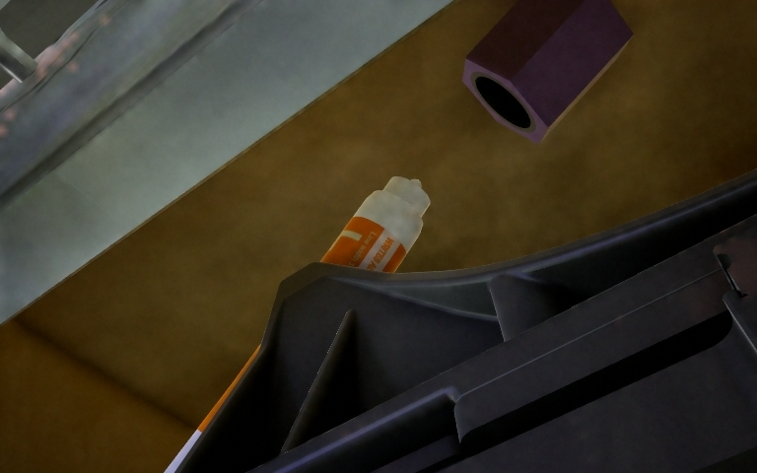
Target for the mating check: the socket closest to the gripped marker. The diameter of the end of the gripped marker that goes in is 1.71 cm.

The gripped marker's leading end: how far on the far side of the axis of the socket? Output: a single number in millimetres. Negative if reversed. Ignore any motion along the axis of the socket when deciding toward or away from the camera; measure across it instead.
-10.9

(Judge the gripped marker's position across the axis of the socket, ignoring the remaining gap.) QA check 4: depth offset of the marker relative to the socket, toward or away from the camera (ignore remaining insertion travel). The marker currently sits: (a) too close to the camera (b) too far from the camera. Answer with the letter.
a

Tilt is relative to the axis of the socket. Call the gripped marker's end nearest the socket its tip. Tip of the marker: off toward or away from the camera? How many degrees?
Away, 16°

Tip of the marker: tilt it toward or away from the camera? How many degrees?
Toward, 16°

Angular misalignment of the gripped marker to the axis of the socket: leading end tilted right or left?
Left

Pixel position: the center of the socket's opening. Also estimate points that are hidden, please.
[502, 102]

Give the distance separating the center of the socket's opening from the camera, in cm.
20.8 cm

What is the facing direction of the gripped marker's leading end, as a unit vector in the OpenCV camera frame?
[0.54, -0.77, 0.33]

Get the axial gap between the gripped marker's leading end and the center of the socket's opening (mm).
35.1 mm

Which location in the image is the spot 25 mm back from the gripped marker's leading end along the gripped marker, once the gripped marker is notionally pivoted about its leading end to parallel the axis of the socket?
[355, 248]

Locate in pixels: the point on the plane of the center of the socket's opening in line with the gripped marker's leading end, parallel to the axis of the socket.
[504, 87]

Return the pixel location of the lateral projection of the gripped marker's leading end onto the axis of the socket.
[420, 191]
